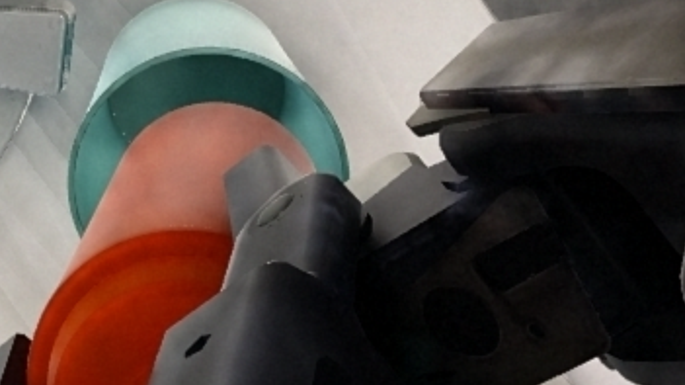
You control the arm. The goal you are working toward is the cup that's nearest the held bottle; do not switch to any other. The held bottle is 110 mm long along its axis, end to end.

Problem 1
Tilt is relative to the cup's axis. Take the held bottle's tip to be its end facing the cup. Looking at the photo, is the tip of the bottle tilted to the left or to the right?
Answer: To the right.

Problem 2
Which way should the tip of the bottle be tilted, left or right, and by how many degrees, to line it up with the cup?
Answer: Left, 4.1 degrees

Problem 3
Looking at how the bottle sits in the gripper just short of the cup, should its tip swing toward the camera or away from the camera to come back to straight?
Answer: Its tip should swing 5.6° toward the camera.

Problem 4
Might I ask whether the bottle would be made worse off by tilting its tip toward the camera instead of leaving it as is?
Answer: No

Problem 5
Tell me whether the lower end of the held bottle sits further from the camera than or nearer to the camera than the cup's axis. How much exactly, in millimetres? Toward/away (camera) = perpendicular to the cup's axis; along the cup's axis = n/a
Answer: nearer, 0.1 mm
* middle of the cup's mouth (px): (208, 185)
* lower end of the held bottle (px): (216, 204)
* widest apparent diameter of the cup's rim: 268 px
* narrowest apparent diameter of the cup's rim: 255 px
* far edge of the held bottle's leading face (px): (230, 305)
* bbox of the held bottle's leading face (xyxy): [112, 101, 322, 306]
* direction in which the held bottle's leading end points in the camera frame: [0.10, -0.15, 0.98]
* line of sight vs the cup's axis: 17.9°
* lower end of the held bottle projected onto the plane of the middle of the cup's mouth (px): (213, 183)
